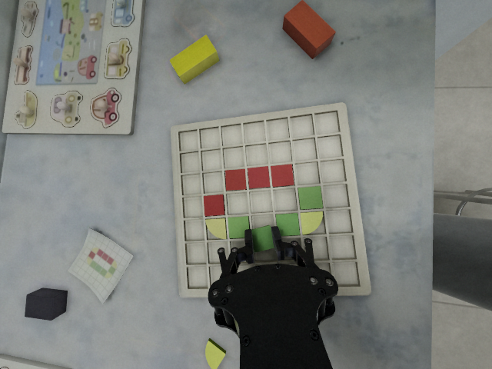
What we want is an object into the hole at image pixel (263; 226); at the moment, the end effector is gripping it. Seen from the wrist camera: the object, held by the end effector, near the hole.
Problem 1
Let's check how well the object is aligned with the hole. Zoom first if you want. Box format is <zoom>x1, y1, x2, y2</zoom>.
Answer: <zoom>200, 190, 300, 290</zoom>
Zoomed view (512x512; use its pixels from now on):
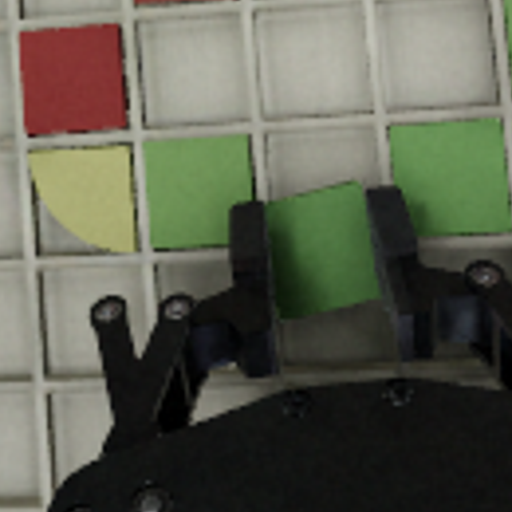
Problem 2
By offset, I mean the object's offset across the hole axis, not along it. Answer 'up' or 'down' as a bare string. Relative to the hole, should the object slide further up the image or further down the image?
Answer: up
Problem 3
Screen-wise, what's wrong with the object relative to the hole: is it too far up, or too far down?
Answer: It's too far down on the screen.
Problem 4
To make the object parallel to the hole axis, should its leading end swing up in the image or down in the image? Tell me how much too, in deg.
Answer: Can't tell exactly from this view: somewhere between 14.0° up and 22.0° down. I'd look again from closer, or from another side.
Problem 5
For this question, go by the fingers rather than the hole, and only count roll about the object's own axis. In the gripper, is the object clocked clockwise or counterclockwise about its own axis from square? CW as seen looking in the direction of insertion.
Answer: Counterclockwise
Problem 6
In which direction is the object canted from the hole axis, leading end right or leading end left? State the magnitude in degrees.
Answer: Hard to tell from this view: probably between 9.0° left and 28.0° right. A closer look or another angle would help.
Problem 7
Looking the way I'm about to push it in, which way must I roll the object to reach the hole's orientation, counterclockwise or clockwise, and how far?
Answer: Clockwise, 9.8°.
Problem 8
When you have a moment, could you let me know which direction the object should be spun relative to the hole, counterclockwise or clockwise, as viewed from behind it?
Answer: Clockwise
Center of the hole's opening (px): [323, 186]
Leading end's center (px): [319, 247]
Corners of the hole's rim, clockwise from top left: [262, 133], [375, 125], [386, 240], [272, 246]
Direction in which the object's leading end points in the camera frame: [0.05, 0.10, 0.99]
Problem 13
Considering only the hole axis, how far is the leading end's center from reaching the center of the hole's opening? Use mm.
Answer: Unclear when looking along the axis: about 0 to 18 mm. A look from the side would settle it.
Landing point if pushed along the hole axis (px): [319, 243]
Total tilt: 4.5°
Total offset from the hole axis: 13.3 mm
